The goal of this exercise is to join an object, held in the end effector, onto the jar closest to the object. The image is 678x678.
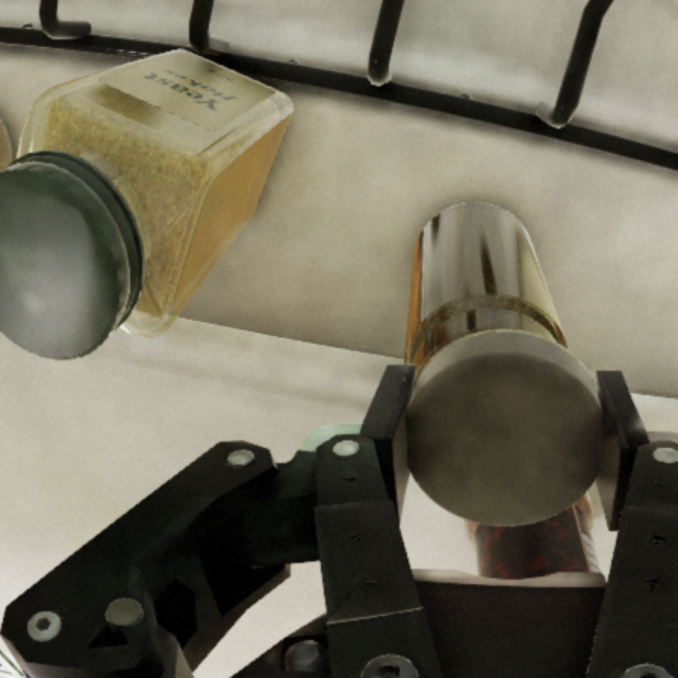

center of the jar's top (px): (491, 396)
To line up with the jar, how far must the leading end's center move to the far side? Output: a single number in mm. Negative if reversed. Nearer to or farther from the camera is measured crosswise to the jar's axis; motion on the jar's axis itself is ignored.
-0.5
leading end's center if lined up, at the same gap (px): (493, 417)
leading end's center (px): (504, 418)
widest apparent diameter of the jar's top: 161 px
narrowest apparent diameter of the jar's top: 129 px
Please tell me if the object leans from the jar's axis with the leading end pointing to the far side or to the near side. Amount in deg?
9° to the far side
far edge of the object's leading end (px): (514, 495)
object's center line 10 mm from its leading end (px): (504, 440)
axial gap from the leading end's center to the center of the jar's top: 8.4 mm
